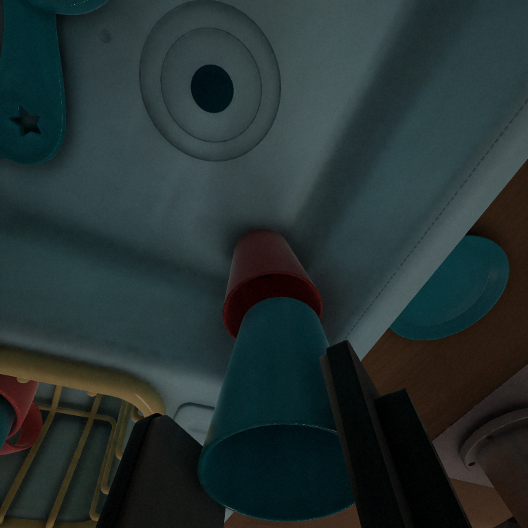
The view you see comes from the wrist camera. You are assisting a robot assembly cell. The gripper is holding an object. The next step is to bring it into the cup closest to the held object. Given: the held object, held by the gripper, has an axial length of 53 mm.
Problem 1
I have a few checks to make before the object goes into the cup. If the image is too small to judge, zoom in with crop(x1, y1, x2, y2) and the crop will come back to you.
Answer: crop(160, 200, 480, 520)
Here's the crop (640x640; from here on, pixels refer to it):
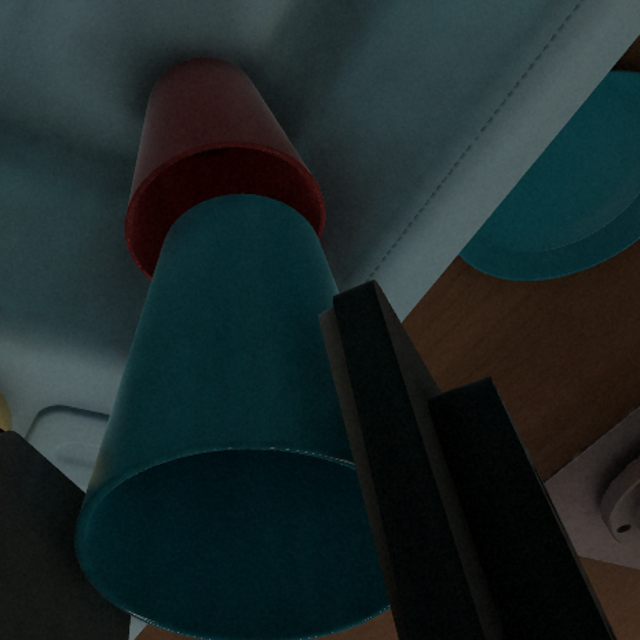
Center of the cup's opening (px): (226, 229)
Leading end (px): (241, 259)
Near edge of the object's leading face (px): (228, 193)
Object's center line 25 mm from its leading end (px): (244, 363)
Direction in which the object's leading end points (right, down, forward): [0.03, -0.47, 0.88]
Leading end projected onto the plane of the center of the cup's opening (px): (234, 229)
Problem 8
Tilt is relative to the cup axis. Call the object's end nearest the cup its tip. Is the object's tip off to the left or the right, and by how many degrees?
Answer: The right, 7°
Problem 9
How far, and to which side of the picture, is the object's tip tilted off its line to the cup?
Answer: 7° to the right
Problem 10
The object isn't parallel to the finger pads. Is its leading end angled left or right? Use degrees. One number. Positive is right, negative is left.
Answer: 1
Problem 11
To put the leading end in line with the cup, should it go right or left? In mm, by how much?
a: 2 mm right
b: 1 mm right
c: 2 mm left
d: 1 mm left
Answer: c
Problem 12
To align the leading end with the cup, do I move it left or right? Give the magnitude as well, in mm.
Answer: 2 mm left
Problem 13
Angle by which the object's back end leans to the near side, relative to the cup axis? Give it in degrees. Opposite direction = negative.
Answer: 3
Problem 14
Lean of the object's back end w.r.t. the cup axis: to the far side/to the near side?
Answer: Near side
